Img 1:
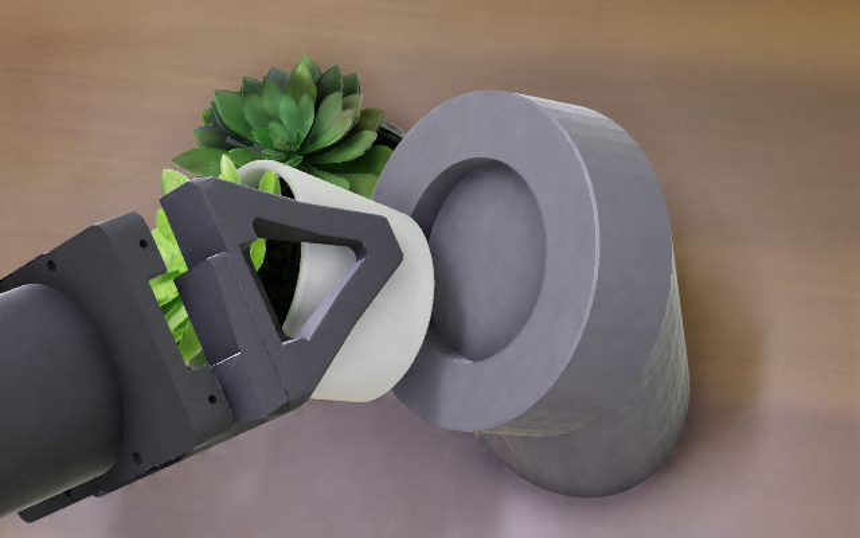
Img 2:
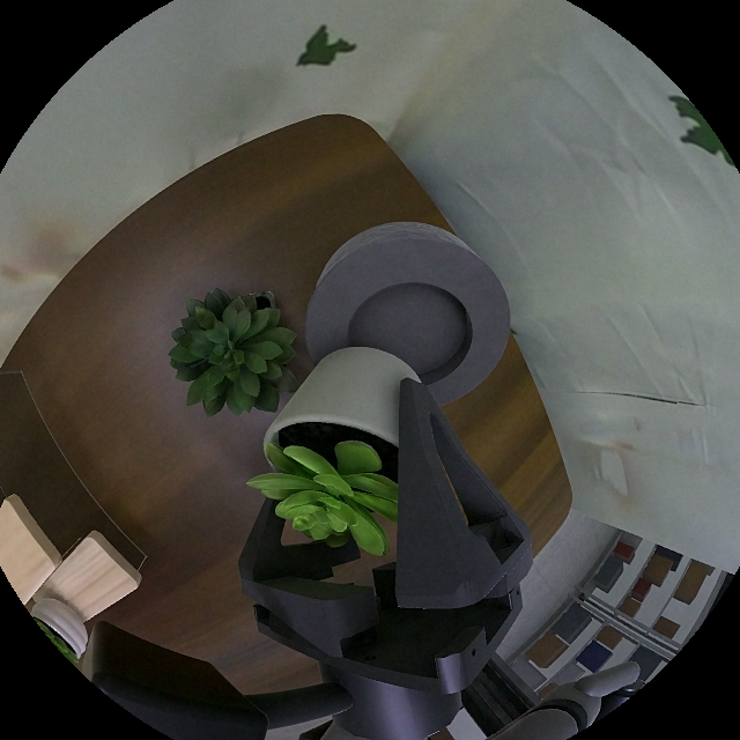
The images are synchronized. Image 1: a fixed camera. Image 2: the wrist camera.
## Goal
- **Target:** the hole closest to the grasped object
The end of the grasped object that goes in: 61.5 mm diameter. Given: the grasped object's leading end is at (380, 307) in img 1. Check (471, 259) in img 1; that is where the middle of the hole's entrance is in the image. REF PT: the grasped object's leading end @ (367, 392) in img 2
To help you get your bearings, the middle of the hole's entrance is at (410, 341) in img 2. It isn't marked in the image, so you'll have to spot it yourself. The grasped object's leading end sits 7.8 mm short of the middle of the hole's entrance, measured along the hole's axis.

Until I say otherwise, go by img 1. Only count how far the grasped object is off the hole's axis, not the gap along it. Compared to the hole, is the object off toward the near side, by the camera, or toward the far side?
Toward the far side, 29.3 mm.
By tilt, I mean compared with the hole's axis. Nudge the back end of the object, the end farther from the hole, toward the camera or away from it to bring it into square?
Toward the camera
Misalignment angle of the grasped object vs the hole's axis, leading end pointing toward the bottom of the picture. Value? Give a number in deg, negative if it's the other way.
6
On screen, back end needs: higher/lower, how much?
Lower, 6°
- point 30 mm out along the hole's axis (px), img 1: (398, 249)
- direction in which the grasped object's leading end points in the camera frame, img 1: [0.80, 0.20, 0.56]
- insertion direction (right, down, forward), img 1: [0.72, 0.09, 0.69]
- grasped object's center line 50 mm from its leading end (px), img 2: (343, 474)
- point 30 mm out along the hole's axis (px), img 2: (418, 384)
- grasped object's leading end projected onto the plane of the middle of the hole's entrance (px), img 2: (367, 382)
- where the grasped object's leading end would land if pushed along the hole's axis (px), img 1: (398, 309)
